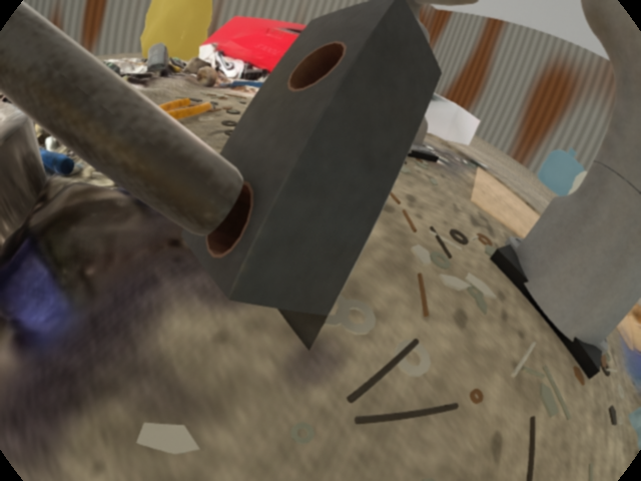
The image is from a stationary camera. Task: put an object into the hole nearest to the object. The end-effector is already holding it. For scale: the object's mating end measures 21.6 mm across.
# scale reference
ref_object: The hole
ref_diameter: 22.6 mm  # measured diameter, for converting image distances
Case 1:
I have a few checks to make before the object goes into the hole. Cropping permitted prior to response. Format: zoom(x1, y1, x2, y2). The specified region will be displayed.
zoom(0, 50, 320, 370)
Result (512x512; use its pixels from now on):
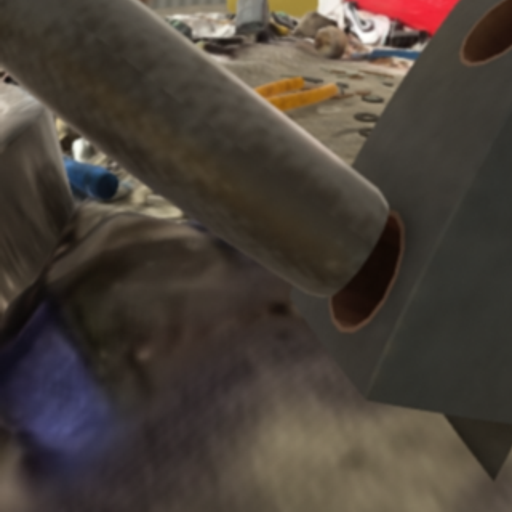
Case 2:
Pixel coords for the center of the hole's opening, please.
[362, 268]
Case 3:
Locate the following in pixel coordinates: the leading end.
[352, 248]
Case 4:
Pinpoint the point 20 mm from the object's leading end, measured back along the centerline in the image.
[261, 183]
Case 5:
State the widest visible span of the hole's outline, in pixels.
120
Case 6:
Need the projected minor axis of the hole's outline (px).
55
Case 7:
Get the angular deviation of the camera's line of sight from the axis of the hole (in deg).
63
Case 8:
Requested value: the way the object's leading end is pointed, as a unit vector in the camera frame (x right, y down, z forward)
[0.62, 0.48, 0.62]
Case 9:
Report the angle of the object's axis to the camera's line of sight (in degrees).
73
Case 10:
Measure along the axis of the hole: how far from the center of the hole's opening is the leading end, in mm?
4.9 mm
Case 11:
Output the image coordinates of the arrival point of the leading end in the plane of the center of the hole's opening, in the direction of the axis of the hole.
[374, 258]
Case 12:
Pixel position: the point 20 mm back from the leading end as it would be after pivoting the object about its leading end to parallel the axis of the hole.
[253, 202]
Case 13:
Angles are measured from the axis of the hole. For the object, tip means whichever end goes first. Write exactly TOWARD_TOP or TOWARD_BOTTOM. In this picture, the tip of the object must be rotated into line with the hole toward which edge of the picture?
TOWARD_TOP
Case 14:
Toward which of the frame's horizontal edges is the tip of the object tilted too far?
Toward the bottom edge
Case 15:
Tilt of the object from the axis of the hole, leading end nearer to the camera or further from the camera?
Nearer
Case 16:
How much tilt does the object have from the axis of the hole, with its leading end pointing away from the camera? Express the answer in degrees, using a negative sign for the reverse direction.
-8
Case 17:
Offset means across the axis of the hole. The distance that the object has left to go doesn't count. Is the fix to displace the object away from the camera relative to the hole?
Yes
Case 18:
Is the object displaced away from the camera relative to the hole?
No
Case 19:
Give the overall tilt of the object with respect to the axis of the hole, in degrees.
13
